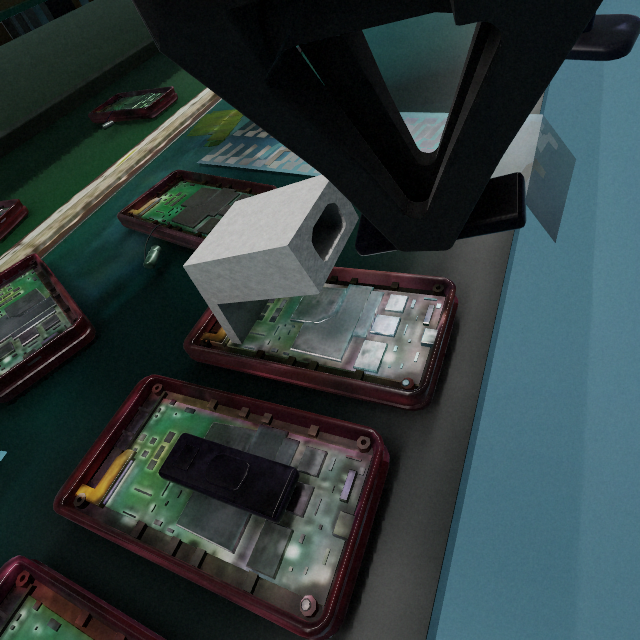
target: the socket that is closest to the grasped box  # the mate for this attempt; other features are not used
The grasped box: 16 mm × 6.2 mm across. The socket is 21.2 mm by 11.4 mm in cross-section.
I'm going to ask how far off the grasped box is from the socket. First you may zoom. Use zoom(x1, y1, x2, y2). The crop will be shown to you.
zoom(250, 60, 560, 370)
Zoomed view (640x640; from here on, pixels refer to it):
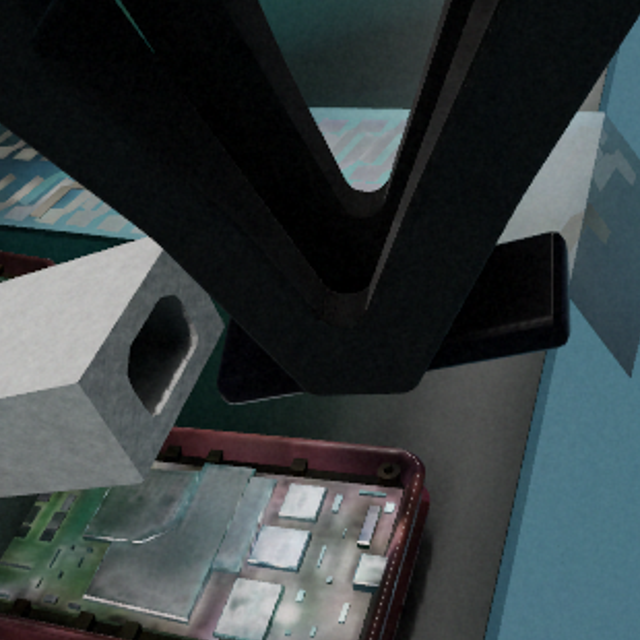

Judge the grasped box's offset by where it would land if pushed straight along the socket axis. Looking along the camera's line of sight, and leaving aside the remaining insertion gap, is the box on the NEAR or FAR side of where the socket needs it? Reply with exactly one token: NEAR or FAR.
NEAR

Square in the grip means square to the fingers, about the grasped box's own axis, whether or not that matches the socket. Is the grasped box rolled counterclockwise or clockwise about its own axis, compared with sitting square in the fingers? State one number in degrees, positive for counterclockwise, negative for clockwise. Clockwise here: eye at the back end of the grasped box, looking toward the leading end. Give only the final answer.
6

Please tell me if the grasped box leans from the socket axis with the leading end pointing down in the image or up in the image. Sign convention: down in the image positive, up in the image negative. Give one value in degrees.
1

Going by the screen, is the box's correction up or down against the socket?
The correction is up on the screen.

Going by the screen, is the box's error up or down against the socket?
The error is down on the screen.

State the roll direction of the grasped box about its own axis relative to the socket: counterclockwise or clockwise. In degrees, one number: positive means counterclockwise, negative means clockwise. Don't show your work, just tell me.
12

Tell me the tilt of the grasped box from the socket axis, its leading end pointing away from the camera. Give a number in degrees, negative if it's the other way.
-6

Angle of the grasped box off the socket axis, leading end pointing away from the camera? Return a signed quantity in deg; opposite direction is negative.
-6
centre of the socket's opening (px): (162, 350)
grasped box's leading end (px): (227, 357)
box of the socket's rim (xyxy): [127, 294, 197, 415]
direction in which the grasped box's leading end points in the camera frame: [-0.85, 0.08, 0.52]
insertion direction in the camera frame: [-0.80, 0.04, 0.60]
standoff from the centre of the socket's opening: 1.19 cm
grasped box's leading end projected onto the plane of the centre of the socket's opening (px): (162, 369)
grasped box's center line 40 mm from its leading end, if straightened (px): (509, 302)
